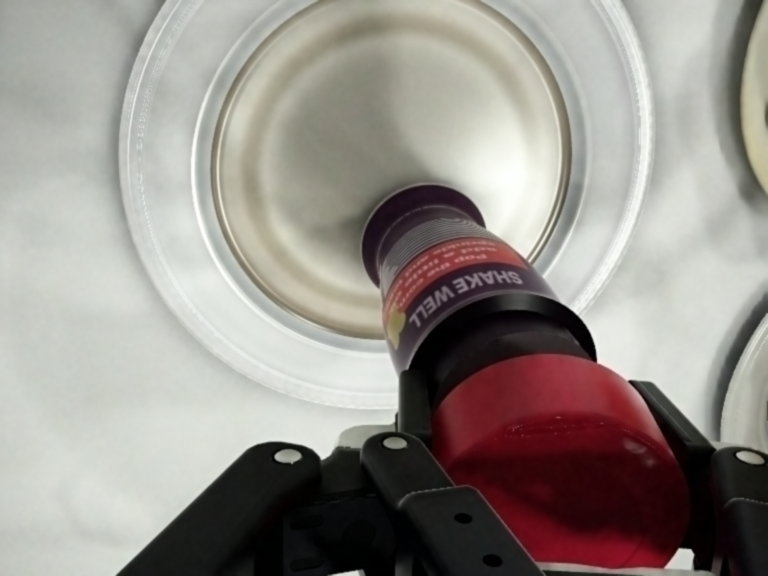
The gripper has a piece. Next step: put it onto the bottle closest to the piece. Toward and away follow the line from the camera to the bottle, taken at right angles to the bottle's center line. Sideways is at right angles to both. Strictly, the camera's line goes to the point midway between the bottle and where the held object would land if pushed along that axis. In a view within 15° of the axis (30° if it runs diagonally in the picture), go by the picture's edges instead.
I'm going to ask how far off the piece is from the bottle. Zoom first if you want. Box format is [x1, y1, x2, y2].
[330, 206, 700, 576]
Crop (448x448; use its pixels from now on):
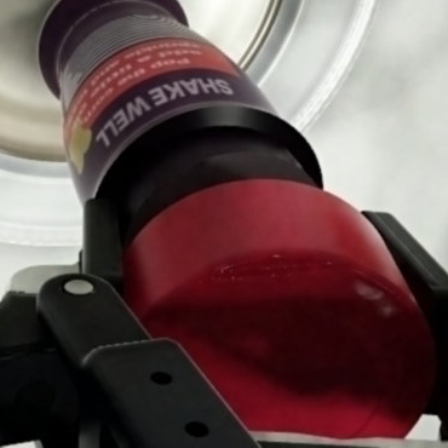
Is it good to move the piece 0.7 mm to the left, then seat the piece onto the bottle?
Not yet. That move goes the wrong way. Swing the piece's back end 9° to the right and 6° away from the viewer, pivoting on its leading end. Move the piece 0.7 mm to the right. Then slide it straight on.
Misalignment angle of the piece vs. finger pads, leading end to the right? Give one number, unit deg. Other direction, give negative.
0
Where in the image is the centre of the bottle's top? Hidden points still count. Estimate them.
[226, 246]
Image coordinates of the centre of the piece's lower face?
[251, 297]
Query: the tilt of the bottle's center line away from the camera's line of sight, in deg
41
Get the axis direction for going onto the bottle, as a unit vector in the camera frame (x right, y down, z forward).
[-0.15, -0.43, 0.89]
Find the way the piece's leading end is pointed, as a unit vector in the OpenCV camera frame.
[0.03, -0.42, 0.91]
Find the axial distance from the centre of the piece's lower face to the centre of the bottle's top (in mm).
15.1
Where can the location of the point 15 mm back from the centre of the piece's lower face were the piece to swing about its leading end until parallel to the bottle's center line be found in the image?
[284, 356]
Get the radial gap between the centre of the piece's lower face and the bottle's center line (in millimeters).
0.7
